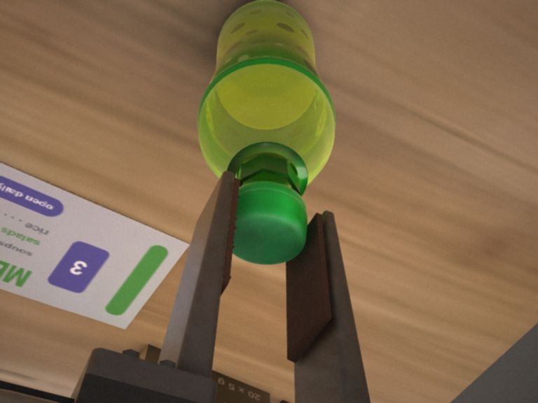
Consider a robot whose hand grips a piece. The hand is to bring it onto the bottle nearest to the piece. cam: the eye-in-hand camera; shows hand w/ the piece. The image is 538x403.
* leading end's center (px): [266, 209]
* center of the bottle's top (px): [267, 197]
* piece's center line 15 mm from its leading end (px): [263, 241]
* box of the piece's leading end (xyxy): [227, 180, 306, 234]
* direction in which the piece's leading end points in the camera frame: [0.07, -0.72, 0.69]
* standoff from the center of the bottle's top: 5.3 mm
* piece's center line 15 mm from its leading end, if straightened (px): [266, 233]
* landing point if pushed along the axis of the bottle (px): [266, 201]
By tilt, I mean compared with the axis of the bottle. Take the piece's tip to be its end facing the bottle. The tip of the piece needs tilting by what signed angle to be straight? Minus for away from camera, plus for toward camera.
-14°
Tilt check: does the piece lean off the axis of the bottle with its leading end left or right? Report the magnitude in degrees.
right, 4°
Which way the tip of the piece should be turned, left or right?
It should be turned to the left.
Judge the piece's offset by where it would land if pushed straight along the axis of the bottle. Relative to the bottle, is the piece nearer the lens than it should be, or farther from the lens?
Farther
